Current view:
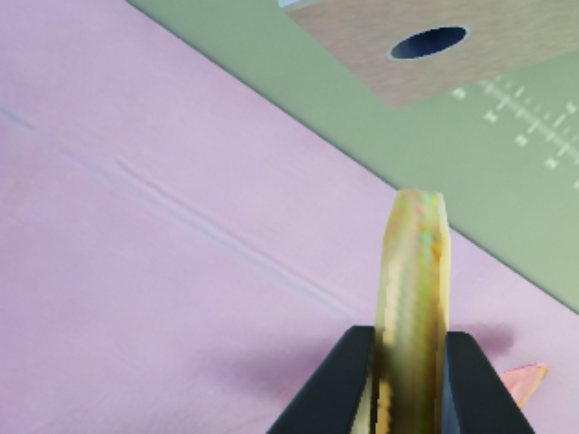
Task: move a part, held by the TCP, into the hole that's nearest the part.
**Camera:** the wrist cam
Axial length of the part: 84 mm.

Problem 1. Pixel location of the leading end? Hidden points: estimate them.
[419, 186]
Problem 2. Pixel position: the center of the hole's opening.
[428, 43]
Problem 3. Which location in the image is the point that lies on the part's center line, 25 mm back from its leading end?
[407, 388]
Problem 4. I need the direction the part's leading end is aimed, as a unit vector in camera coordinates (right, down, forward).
[0.06, -0.99, 0.16]
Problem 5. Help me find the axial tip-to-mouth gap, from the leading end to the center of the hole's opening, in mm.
18 mm
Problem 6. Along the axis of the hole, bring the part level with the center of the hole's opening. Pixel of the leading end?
[381, 55]
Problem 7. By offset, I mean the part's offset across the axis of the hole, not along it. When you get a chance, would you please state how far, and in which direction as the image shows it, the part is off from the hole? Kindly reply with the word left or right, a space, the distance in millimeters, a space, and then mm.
left 6 mm
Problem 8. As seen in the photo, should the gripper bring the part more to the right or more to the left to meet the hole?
It should bring it more to the right.
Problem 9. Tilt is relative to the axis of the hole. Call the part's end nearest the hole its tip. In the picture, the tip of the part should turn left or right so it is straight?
left
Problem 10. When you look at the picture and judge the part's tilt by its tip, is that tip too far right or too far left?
The tip is too far right.
